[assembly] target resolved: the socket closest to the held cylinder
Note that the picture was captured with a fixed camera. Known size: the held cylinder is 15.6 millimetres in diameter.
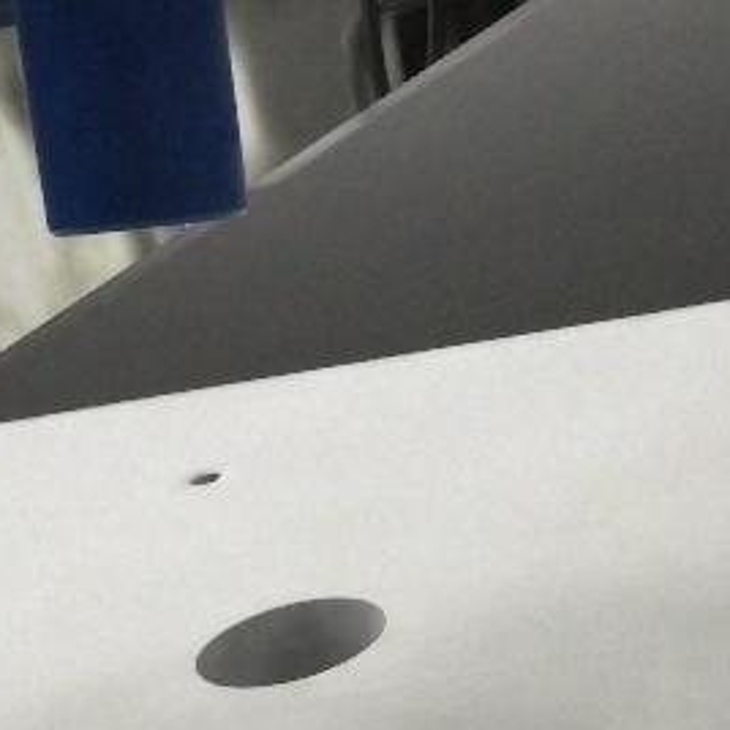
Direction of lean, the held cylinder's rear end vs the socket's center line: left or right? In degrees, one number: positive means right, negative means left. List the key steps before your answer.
Bottom at (149, 226)
10 mm back along its center line: (130, 88)
If it were straight, that would be at (111, 93)
The difference has a component of 20.2 px right
At about 13.28 px/mm, that's 20.2 / 13.28 = 1.5 mm
Its rear end leans asin(1.5 / 10) = 9° that way, so its bottom points left
Answer: 9

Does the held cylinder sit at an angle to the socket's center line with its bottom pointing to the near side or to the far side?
near side

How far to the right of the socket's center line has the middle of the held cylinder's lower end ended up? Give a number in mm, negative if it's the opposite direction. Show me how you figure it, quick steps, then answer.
Bottom at (149, 226), socket at (290, 640)
Gap along the axis ≈ 35.5 mm
Pushed straight in, it lands at (270, 638)
Its miss has a component of 19.5 px left
Scale that way ≈ 11.72 px/mm
Offset = 19.5 / 11.72 = 1.7 mm
Answer: -1.7
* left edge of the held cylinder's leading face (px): (49, 237)
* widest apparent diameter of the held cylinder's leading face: 202 px
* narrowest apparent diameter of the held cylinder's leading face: 5 px
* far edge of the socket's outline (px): (280, 605)
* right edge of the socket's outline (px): (385, 613)
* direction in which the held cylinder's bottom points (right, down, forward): [0.10, 0.94, 0.33]
